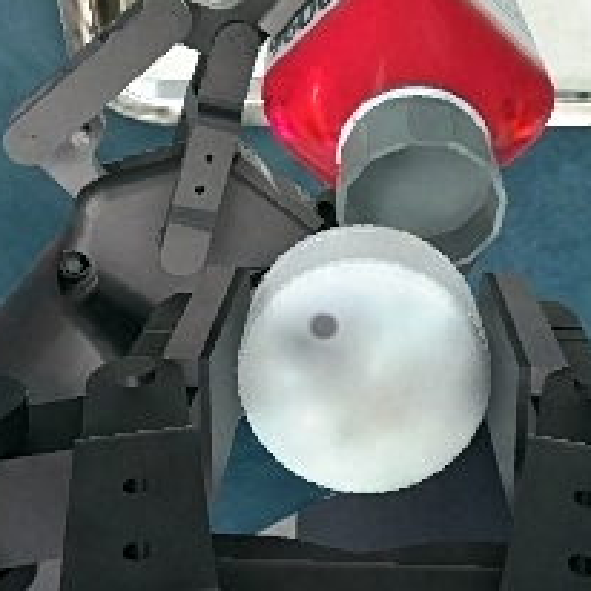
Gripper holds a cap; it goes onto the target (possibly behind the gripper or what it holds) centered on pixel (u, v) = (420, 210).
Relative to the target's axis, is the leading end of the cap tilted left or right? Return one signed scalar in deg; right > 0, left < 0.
-1

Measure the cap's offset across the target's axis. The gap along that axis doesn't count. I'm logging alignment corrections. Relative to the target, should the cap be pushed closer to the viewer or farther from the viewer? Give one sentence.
It should be pushed closer to the viewer.

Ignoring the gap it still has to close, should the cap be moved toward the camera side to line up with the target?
Yes

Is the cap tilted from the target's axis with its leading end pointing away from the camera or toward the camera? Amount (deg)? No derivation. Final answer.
away, 20 degrees

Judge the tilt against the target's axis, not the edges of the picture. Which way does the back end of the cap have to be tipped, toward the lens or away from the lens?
Away from the lens
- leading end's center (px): (363, 333)
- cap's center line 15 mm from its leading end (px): (363, 374)
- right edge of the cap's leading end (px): (479, 326)
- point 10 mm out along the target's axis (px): (424, 241)
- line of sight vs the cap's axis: 25 degrees
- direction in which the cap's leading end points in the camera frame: [0.03, -0.19, 0.98]
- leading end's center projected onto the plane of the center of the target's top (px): (360, 220)
